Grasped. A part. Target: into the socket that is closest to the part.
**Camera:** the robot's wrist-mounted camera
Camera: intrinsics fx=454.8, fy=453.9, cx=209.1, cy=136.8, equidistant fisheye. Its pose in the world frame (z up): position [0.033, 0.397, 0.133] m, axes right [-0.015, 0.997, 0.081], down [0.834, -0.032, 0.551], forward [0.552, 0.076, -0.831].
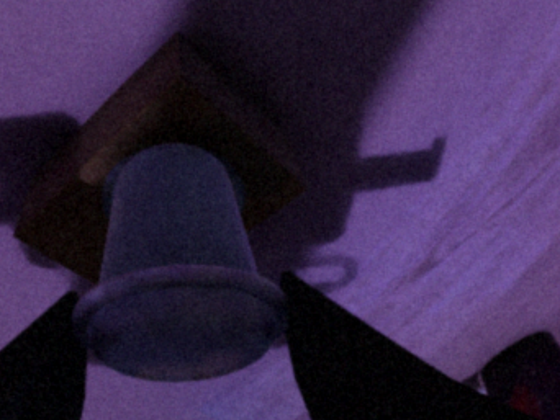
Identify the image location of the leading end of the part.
[173, 181]
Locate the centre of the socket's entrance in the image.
[173, 202]
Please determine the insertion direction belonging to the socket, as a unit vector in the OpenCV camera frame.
[-0.08, -0.55, 0.83]
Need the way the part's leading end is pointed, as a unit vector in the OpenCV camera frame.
[-0.09, -0.65, 0.76]
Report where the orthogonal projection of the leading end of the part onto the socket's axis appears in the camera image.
[174, 218]
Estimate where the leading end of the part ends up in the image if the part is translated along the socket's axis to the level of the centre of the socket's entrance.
[172, 165]
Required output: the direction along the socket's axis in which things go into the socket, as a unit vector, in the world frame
[0.00, 0.00, -1.00]
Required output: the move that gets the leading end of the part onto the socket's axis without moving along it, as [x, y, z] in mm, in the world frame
[11.6, -0.1, 0.0]
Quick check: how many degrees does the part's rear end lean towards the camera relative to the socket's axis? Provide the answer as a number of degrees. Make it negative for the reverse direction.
-7
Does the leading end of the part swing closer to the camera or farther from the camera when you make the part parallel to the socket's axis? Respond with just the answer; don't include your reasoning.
farther
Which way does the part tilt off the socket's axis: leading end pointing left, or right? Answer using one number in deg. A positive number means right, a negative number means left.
-1
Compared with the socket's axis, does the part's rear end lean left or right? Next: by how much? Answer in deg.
right, 1 degree
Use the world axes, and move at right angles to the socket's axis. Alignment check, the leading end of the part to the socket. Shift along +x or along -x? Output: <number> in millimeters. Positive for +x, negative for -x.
12
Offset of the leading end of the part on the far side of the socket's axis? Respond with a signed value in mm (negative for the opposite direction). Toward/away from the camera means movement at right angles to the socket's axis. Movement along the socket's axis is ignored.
-12
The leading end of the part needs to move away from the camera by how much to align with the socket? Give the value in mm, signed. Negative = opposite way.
12
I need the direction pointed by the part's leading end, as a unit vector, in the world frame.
[-0.12, -0.01, -0.99]
